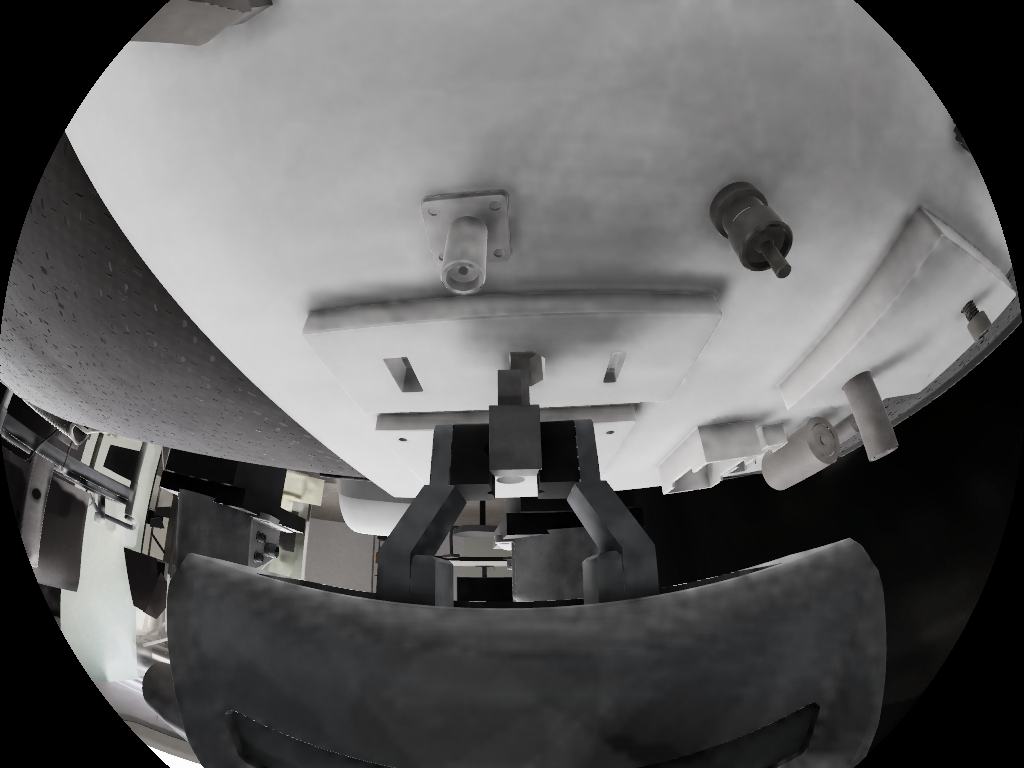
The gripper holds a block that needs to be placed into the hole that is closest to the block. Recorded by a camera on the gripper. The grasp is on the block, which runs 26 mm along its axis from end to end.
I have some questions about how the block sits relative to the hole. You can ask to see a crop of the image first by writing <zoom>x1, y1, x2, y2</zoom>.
<zoom>390, 320, 580, 510</zoom>
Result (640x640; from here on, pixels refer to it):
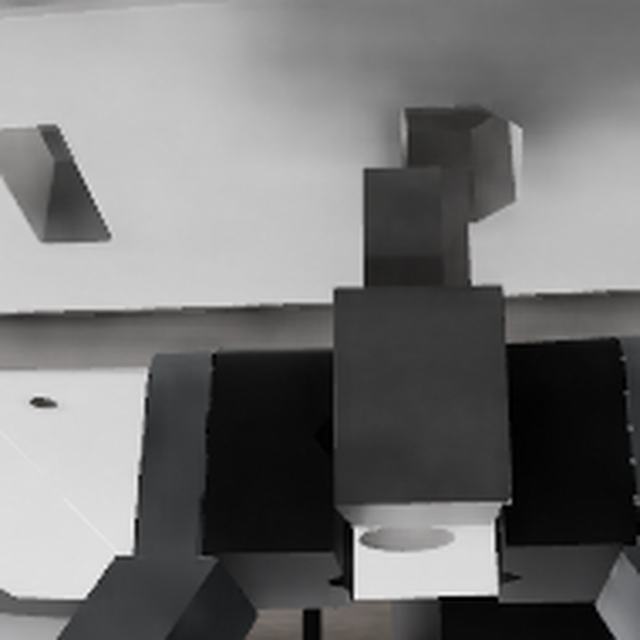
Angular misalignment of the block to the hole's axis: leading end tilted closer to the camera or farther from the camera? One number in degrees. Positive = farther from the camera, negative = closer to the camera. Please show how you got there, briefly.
If it were straight, the block would be seen about 58° from end-on
It's seen about 70° from end-on
Its rear end leans 70 - 58 = 12° farther from the camera, so its leading end points closer to the camera
Answer: -12
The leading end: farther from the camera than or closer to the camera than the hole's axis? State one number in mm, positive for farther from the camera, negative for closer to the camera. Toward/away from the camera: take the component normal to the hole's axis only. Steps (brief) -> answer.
Leading end at [414, 203], hole at [460, 170]
Gap along the axis ≈ 5.2 mm
Pushed straight in, it lands at [413, 152]
Its miss has a component of 20.9 px closer to the camera
Scale that way ≈ 6.41 px/mm
Offset = 20.9 / 6.41 = 3.3 mm
Answer: -3.3
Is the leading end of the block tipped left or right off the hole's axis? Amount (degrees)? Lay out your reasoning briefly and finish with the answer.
Leading end at [414, 203]
20 mm back along its center line: [420, 443]
If it were straight, that would be at [422, 429]
The difference has a component of 3.5 px left
At about 12.99 px/mm, that's 3.5 / 12.99 = 0.3 mm
Its rear end leans asin(0.3 / 20) = 1° that way, so its leading end points right
Answer: 1 deg right
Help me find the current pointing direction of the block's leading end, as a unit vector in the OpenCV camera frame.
[-0.02, -0.94, 0.33]
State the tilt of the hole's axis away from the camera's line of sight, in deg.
57
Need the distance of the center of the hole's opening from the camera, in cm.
10.5 cm
